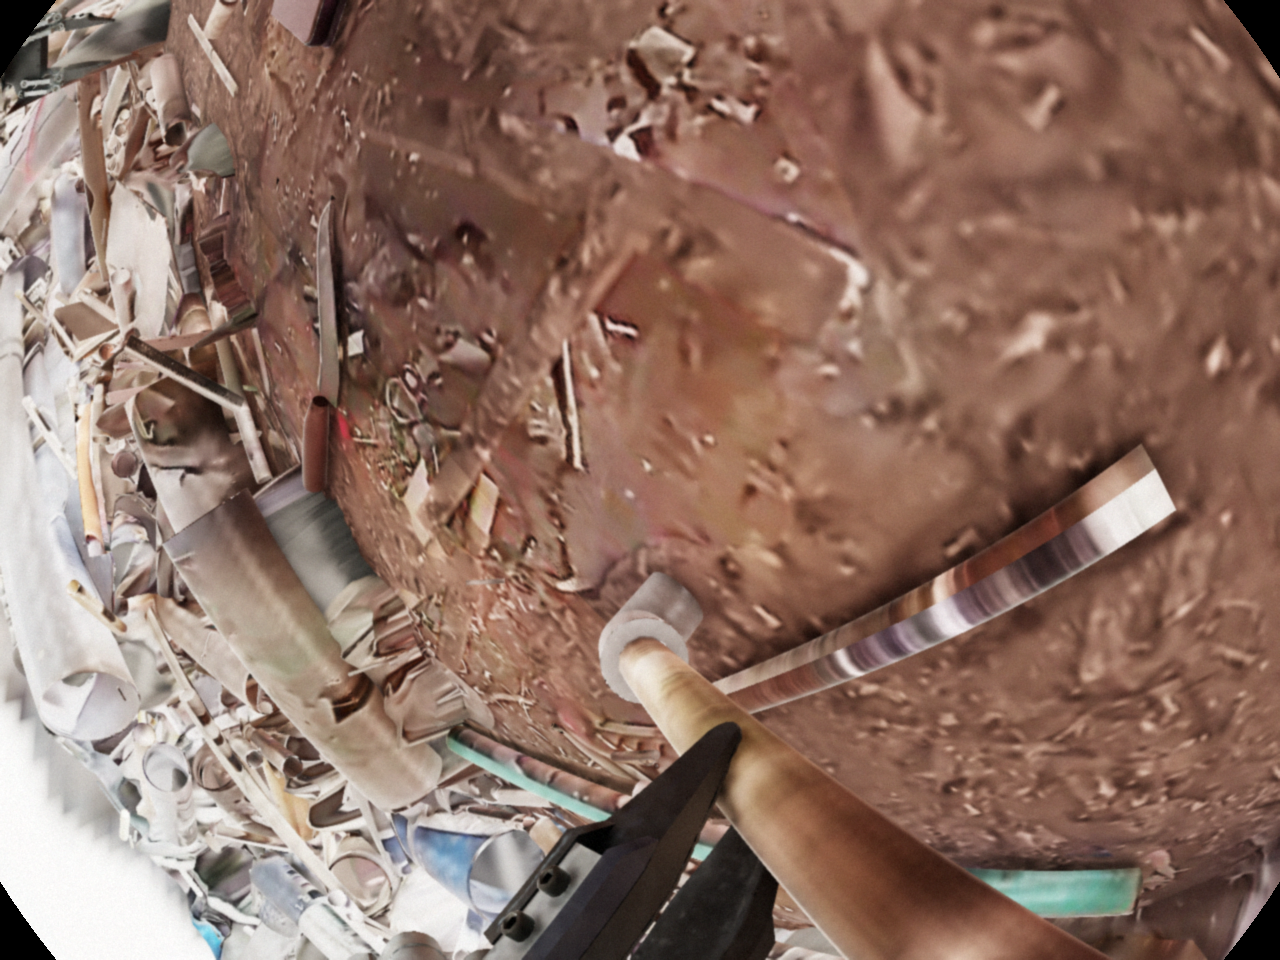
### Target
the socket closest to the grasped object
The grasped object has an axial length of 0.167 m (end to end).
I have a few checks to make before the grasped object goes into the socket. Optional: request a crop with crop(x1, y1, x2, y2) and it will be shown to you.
crop(600, 600, 750, 750)
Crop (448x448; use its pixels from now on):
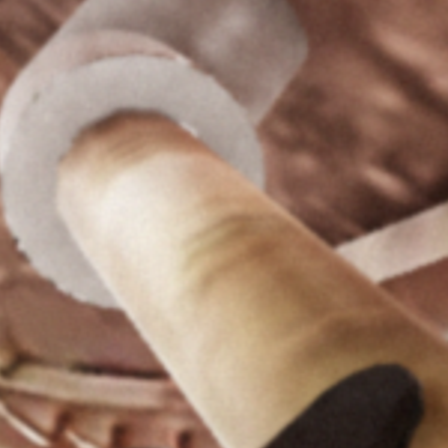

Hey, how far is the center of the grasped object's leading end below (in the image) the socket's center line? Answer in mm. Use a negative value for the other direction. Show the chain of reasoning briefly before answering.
Leading end at (132, 185), socket at (134, 183)
Gap along the axis ≈ 11.3 mm
Pushed straight in, it lands at (122, 169)
Its miss has a component of 13.8 px up in the image
Scale that way ≈ 7.85 px/mm
Offset = 13.8 / 7.85 = 1.8 mm
Final answer: -1.8

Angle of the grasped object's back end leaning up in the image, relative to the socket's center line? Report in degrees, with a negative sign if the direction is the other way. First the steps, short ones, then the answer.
Leading end at (132, 185)
50 mm back along its center line: (272, 335)
If it were straight, that would be at (193, 285)
The difference has a component of 56.3 px down in the image
At about 10.99 px/mm, that's 56.3 / 10.99 = 5.1 mm
Its back end leans asin(5.1 / 50) = 6° that way, so its leading end points up in the image
Final answer: -6

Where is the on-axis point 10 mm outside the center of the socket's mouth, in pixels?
(143, 197)

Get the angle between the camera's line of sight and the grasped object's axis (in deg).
21 deg

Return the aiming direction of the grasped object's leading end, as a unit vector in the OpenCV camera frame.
[-0.23, 0.07, 0.97]

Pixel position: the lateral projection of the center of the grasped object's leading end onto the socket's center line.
(145, 199)
